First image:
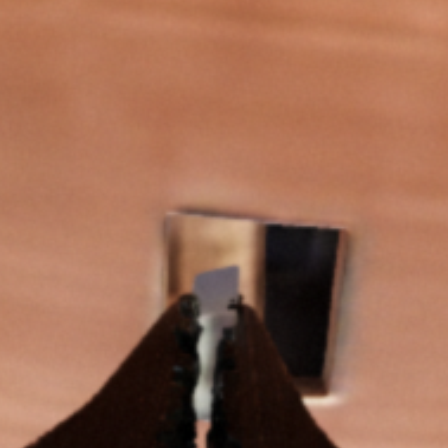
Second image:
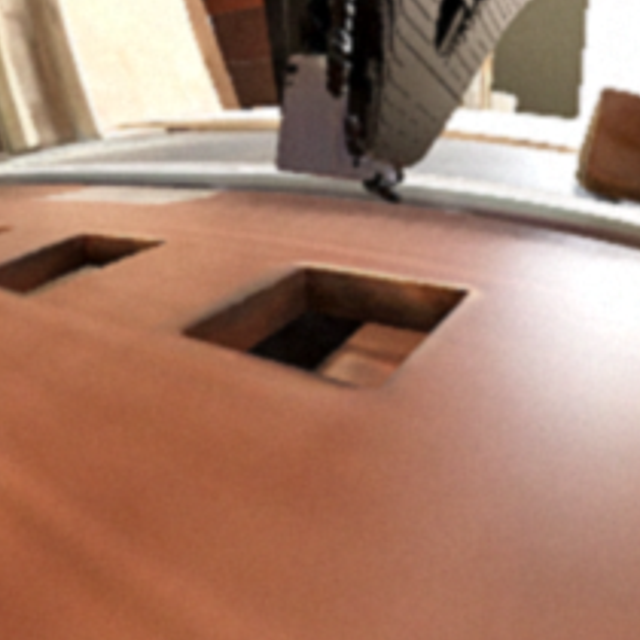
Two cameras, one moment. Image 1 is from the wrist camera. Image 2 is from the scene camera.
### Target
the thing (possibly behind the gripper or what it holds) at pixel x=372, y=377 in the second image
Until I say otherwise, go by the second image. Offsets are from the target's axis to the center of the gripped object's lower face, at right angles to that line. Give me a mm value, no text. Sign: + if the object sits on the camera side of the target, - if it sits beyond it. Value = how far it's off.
6.6
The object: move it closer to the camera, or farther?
Farther
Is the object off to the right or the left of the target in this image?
The left
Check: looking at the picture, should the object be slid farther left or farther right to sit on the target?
Farther right
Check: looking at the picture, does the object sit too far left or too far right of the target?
Too far left
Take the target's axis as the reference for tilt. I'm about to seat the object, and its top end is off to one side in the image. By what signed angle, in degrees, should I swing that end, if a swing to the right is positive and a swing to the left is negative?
-6°
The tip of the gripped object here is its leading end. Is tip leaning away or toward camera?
toward
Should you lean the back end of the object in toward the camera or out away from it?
toward
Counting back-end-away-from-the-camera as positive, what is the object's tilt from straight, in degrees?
10 degrees
